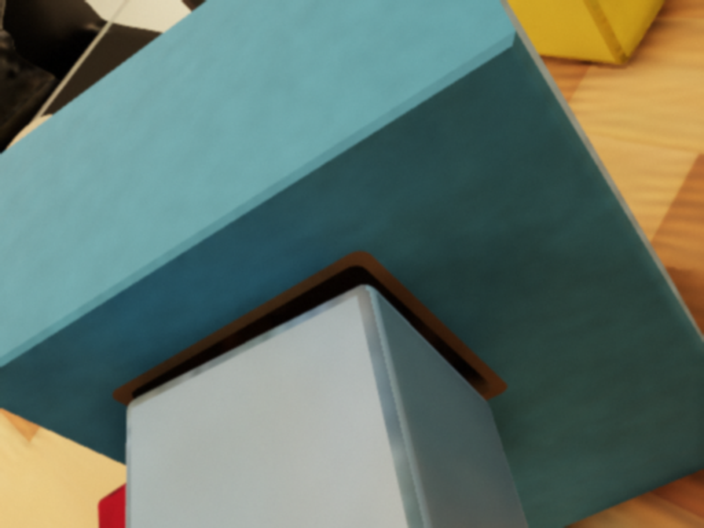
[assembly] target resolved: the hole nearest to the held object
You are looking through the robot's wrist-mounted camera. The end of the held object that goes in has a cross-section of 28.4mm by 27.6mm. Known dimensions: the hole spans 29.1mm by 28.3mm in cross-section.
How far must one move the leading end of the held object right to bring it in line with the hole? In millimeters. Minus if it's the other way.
0.5
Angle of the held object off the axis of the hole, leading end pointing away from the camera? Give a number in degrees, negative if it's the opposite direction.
-1.2
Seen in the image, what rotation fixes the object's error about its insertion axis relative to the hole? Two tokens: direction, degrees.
anticlockwise 2.8
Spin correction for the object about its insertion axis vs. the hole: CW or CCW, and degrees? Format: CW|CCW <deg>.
CCW 2.8
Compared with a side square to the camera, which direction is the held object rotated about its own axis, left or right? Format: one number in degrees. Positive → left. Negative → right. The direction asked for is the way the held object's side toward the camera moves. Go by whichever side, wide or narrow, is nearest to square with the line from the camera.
27.3
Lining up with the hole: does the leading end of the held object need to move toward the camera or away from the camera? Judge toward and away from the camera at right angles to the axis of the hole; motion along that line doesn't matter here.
Away
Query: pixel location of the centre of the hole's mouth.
(322, 391)
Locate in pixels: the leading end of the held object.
(318, 398)
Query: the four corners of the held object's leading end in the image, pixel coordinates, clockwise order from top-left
(121, 397), (365, 272), (489, 399), (283, 489)
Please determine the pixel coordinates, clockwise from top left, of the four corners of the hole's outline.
(126, 394), (358, 261), (495, 388), (295, 486)
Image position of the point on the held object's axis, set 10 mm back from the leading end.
(332, 486)
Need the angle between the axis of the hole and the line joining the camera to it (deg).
56.3 degrees
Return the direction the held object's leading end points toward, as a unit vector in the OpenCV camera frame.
[-0.16, -0.74, 0.65]
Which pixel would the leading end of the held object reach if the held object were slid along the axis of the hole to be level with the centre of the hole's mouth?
(315, 381)
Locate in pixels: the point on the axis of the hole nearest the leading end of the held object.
(324, 408)
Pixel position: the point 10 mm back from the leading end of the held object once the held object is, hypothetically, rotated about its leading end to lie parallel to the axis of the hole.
(332, 485)
